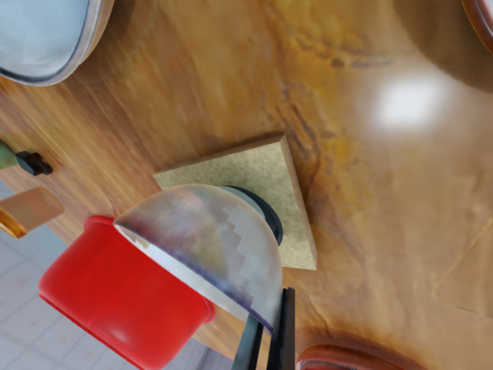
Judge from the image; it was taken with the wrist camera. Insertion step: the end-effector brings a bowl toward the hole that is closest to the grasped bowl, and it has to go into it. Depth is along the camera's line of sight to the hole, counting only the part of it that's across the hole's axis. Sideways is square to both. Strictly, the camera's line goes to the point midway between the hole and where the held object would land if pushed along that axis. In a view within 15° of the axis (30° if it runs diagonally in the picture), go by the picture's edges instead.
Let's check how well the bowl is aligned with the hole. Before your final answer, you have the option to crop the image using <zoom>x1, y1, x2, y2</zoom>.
<zoom>100, 50, 380, 330</zoom>
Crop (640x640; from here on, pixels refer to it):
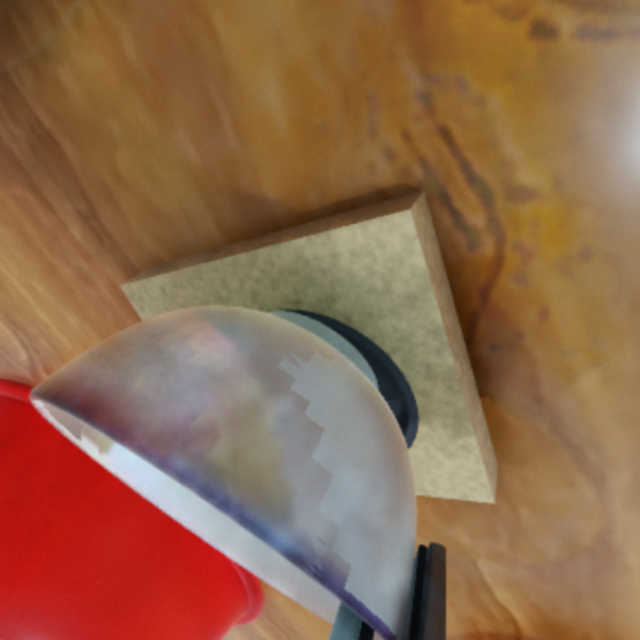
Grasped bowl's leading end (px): x=313, y=364
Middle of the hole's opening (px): x=317, y=397
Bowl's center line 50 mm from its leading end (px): x=232, y=484
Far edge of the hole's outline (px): x=288, y=441
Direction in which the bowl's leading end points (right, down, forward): [0.47, -0.65, 0.60]
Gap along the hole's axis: 8.9 mm
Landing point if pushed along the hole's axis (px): x=322, y=350
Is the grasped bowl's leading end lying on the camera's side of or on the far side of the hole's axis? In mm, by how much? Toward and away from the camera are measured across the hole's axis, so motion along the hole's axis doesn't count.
Camera's side, 26.6 mm
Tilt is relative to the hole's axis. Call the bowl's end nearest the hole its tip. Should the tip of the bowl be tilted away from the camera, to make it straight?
Yes
